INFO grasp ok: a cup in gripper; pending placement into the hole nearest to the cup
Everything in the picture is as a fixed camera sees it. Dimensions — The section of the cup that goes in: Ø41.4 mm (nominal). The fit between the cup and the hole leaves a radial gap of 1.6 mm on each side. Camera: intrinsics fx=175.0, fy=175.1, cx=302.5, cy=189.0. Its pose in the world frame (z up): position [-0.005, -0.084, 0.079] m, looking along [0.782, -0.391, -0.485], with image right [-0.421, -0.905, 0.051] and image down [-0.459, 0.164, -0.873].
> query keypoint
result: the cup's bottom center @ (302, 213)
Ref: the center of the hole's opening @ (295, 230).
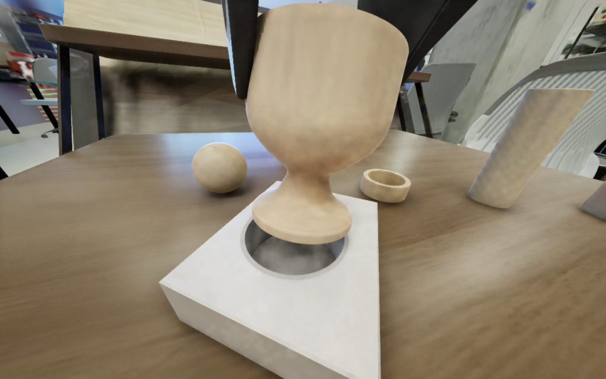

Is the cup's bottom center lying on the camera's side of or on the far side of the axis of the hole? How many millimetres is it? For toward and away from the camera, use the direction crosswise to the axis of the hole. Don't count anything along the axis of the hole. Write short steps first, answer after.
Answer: Bottom at (302, 213), hole at (295, 230)
Gap along the axis ≈ 10.2 mm
Pushed straight in, it lands at (301, 232)
Its miss has a component of 1.2 px towards the camera
Scale that way ≈ 1.53 px/mm
Offset = 1.2 / 1.53 = 0.8 mm
Answer: Camera's side, 0.8 mm
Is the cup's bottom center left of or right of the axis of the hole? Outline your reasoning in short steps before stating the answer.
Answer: Bottom at (302, 213), hole at (295, 230)
Gap along the axis ≈ 10.2 mm
Pushed straight in, it lands at (301, 232)
Its miss has a component of 5.6 px right
Scale that way ≈ 2.2 px/mm
Offset = 5.6 / 2.2 = 2.5 mm
Answer: Right
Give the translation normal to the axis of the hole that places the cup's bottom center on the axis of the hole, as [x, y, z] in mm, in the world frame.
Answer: [1.8, 1.9, 0.0]
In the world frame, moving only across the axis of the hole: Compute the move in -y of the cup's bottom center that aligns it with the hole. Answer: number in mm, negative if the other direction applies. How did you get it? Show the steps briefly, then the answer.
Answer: Move right ≈ -2.5 mm, along [-0.43, -0.90, 0.00]
Move away from the camera ≈ 0.8 mm, along [0.90, -0.43, 0.00]
y: -2.5 × -0.9 + 0.8 × -0.43 = 1.9 mm
Answer: -1.9
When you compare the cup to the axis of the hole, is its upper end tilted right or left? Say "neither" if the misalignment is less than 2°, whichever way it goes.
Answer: Right
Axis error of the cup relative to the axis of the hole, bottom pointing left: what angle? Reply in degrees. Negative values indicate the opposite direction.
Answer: 5
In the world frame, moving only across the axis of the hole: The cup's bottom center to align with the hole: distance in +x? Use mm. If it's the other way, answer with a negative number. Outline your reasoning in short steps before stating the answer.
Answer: Move right ≈ -2.5 mm, along [-0.43, -0.90, 0.00]
Move away from the camera ≈ 0.8 mm, along [0.90, -0.43, 0.00]
x: -2.5 × -0.43 + 0.8 × 0.9 = 1.8 mm
Answer: 1.8
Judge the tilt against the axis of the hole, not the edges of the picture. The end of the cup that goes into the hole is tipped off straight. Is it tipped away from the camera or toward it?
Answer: toward
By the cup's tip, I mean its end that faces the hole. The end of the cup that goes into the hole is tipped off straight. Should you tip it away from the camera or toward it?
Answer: away
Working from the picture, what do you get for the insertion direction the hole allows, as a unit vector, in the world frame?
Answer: [0.00, 0.00, -1.00]
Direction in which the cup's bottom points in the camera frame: [-0.14, 0.93, 0.33]
